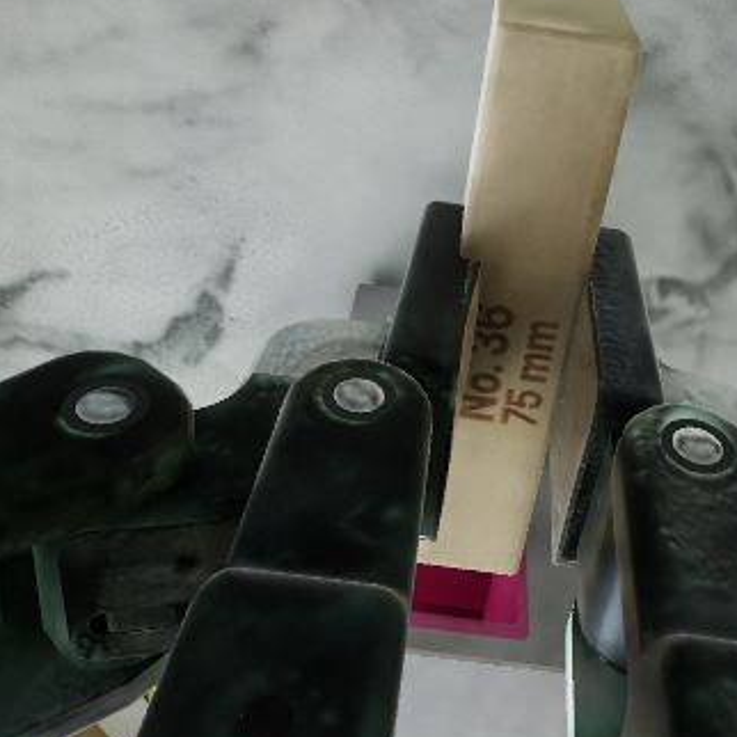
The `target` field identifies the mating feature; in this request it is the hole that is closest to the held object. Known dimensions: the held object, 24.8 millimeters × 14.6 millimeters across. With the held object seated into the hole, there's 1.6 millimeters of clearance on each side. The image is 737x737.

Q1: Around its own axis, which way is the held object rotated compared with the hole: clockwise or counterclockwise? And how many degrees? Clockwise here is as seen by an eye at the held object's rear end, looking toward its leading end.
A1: Clockwise, 1 degree
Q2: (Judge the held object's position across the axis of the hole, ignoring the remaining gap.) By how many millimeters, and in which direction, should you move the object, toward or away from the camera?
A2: 5 mm away from the camera
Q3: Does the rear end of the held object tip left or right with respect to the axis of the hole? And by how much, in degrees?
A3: Left, 1 degree
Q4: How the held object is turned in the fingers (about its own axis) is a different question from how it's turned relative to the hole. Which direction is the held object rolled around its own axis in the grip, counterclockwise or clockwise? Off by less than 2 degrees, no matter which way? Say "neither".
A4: neither
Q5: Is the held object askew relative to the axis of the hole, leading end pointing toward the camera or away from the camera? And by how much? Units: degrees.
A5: Toward, 1 degree
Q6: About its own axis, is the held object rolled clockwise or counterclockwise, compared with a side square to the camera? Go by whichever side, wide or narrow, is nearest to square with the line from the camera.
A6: Counterclockwise
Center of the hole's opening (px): (462, 541)
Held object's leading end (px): (468, 503)
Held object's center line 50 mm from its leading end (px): (525, 204)
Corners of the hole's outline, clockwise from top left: (415, 470), (515, 483), (518, 625), (399, 609)
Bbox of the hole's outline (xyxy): [399, 470, 518, 625]
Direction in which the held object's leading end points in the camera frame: [-0.14, 0.88, 0.45]
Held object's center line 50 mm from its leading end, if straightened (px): (531, 210)
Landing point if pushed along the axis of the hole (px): (454, 566)
